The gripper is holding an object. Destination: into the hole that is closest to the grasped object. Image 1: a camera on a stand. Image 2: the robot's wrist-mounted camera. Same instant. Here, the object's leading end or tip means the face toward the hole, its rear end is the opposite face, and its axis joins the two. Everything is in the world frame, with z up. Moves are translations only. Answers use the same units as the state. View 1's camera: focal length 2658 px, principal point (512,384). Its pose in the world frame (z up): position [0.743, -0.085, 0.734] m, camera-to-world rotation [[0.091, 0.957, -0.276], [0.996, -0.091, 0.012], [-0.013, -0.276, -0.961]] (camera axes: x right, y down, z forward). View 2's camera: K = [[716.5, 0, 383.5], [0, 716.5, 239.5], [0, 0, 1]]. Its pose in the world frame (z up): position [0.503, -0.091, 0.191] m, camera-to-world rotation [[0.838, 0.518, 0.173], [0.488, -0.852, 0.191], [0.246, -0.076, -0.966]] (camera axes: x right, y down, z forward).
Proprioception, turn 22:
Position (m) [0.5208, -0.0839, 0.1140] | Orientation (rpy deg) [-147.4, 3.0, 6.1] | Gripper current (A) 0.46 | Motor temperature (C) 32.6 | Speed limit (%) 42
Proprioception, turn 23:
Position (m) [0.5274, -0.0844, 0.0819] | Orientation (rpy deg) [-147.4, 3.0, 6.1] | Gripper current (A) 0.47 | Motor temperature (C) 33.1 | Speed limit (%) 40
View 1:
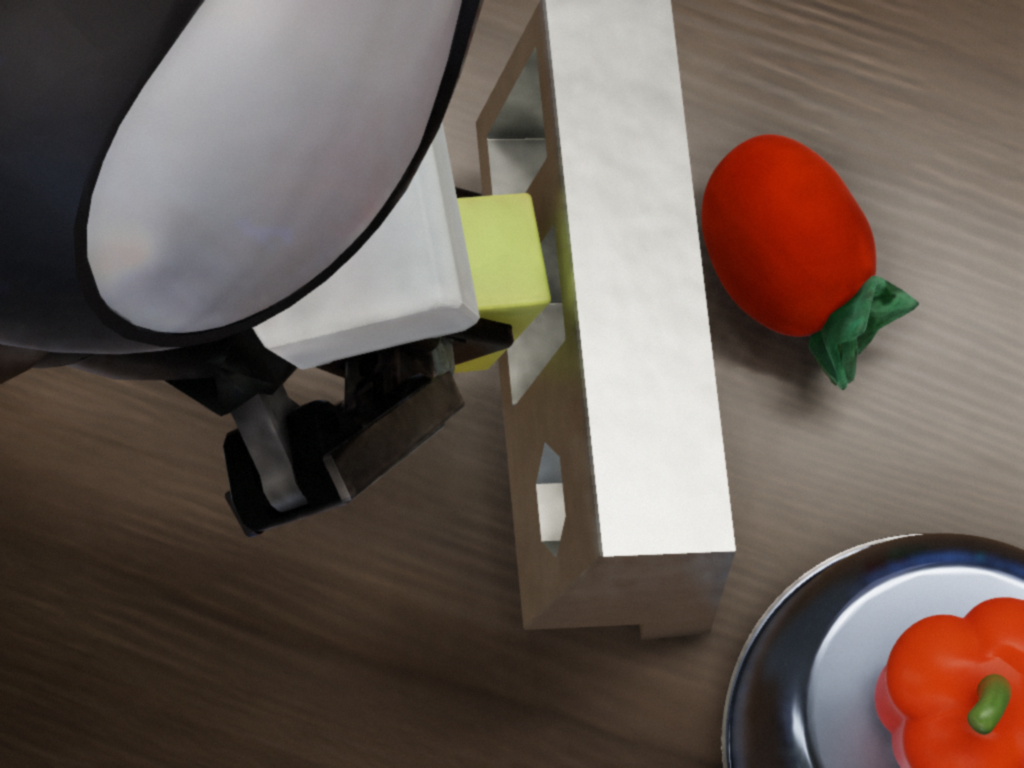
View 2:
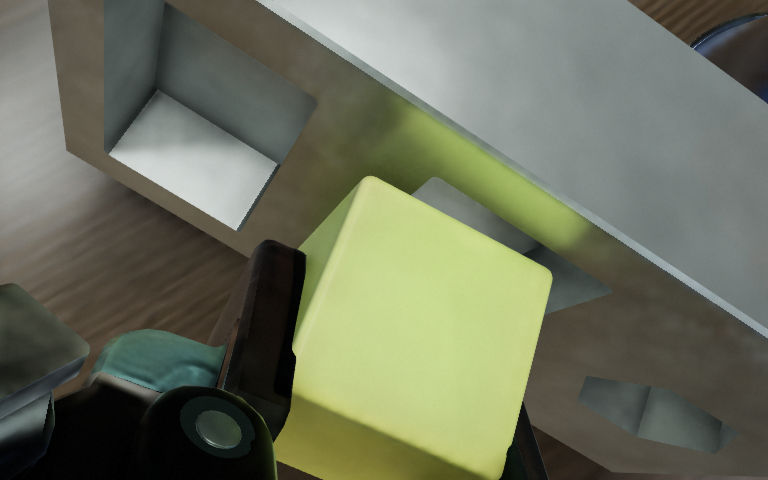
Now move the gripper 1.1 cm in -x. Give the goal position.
[0.5164, -0.0844, 0.0819]
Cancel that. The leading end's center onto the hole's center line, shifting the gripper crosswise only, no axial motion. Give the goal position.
[0.5368, -0.0847, 0.0808]
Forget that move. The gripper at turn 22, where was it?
[0.5208, -0.0839, 0.1140]
